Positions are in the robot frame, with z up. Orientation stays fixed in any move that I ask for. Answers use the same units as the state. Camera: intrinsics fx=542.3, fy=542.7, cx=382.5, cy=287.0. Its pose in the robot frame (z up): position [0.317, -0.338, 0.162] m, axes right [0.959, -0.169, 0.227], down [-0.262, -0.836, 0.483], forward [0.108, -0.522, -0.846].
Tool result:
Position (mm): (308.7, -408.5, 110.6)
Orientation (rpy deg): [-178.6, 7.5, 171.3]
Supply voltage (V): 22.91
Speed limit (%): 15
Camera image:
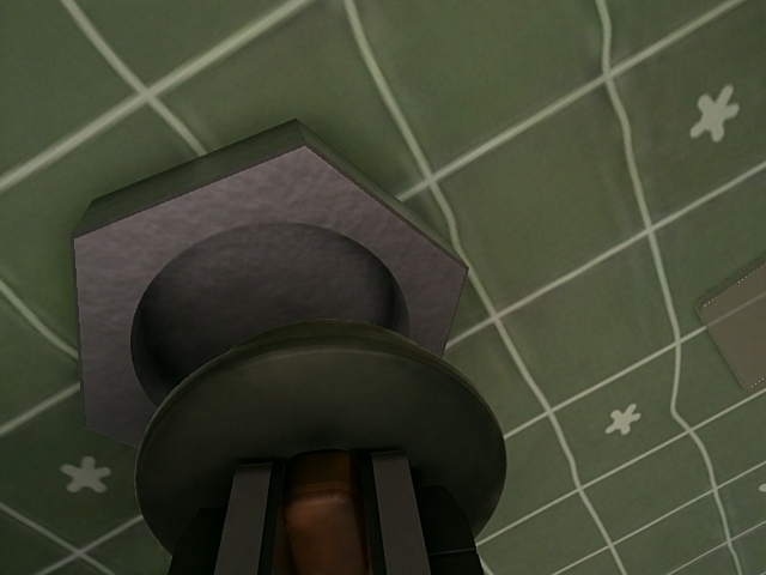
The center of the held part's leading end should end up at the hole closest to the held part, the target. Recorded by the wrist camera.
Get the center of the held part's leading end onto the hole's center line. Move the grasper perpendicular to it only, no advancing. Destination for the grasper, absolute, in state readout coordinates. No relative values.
(301.9, -406.7, 110.6)
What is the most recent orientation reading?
[-178.6, 7.5, 171.3]
